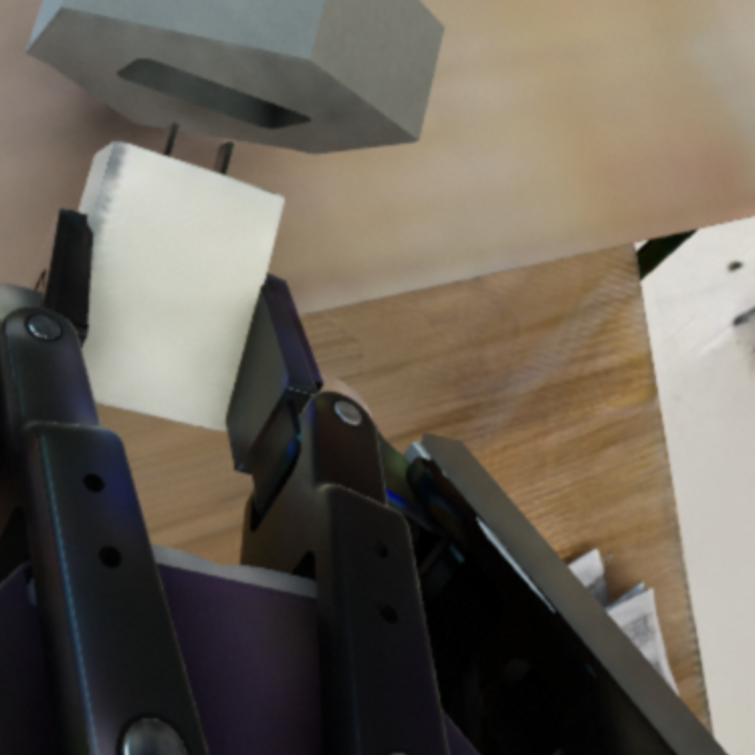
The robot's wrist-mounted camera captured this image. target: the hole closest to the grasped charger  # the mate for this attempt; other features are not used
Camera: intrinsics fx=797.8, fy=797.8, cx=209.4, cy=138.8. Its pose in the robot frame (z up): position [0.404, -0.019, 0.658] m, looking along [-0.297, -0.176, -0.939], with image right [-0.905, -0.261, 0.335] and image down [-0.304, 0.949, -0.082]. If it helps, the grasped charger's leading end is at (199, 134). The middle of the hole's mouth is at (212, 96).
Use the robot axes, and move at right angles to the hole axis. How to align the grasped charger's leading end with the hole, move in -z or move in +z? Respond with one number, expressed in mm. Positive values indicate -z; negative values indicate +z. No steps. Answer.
-3.6
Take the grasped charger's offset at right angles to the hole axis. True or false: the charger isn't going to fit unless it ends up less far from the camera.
True
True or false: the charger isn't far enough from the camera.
False
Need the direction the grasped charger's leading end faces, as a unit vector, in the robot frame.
[-0.01, -1.00, -0.06]
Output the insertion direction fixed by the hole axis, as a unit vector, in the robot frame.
[0.00, -1.00, 0.00]
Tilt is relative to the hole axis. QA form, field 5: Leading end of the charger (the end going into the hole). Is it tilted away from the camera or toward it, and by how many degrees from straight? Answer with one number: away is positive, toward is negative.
3°
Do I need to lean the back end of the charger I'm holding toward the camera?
No.
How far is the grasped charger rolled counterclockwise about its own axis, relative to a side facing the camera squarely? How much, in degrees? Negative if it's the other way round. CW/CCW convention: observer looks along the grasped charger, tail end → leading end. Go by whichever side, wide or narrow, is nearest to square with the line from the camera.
-16
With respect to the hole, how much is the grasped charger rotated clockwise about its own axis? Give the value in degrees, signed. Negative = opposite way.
-2
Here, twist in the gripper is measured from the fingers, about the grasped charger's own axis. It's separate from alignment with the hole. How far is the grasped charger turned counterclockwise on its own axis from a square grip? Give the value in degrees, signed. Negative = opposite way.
-1
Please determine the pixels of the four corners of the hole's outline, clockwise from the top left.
(111, 74), (142, 55), (318, 120), (268, 130)
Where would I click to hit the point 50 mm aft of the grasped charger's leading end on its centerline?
(136, 370)
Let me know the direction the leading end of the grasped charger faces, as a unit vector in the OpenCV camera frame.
[0.25, -0.94, 0.23]
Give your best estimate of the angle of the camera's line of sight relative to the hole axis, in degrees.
77 degrees
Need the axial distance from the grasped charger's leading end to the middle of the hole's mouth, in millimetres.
7.8 mm
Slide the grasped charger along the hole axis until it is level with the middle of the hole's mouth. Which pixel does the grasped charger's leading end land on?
(209, 100)
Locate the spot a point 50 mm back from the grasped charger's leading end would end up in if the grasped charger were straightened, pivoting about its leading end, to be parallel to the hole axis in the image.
(134, 368)
